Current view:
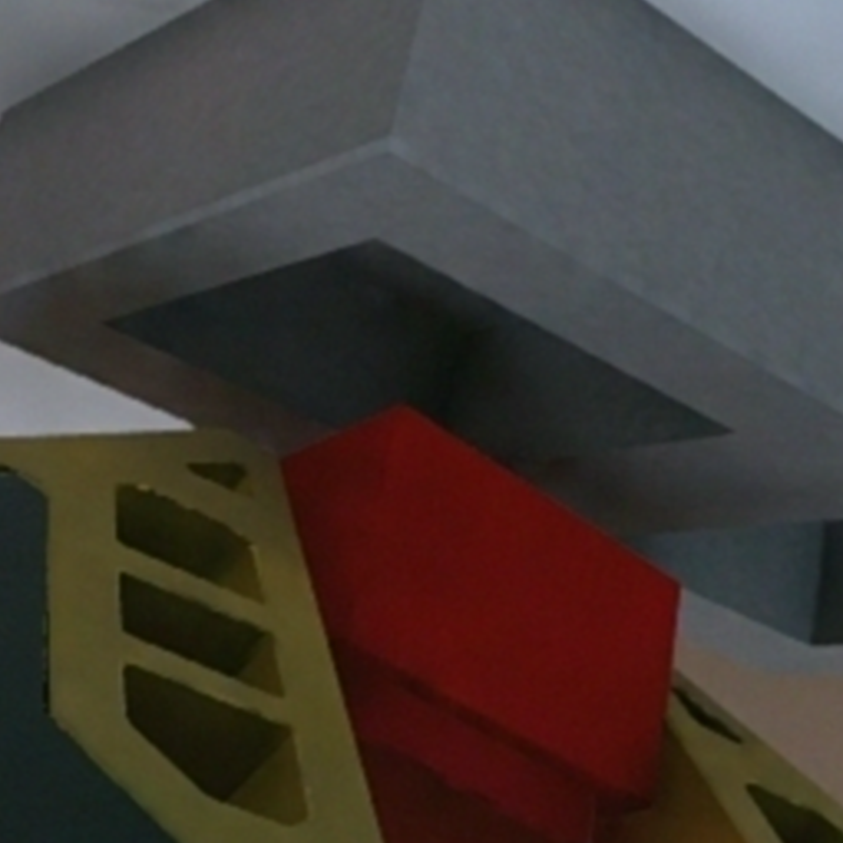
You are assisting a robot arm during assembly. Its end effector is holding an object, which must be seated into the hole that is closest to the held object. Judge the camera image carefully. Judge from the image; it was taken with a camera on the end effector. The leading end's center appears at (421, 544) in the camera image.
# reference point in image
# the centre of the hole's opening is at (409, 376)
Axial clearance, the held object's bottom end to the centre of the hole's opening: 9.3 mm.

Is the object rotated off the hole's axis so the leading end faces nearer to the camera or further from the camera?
Further
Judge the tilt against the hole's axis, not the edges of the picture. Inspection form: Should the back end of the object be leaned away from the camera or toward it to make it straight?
The back end should be leaned 13° away from the camera.
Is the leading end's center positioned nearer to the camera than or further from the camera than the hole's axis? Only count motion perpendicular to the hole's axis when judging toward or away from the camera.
Further
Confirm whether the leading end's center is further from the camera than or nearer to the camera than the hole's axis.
Further
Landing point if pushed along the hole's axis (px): (443, 441)
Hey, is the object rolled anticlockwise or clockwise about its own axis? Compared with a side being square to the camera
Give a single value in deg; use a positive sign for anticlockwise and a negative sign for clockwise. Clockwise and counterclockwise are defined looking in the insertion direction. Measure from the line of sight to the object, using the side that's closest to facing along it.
-36
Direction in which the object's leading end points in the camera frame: [0.19, -0.78, 0.59]
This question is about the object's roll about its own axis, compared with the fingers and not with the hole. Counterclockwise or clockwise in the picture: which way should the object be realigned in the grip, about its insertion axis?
counterclockwise
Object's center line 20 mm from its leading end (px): (371, 770)
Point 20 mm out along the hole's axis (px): (353, 624)
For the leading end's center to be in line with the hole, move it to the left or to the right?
Left
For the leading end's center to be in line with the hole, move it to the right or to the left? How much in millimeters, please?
Left, 4 mm
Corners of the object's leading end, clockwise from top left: (169, 507), (403, 401), (684, 583), (435, 656)
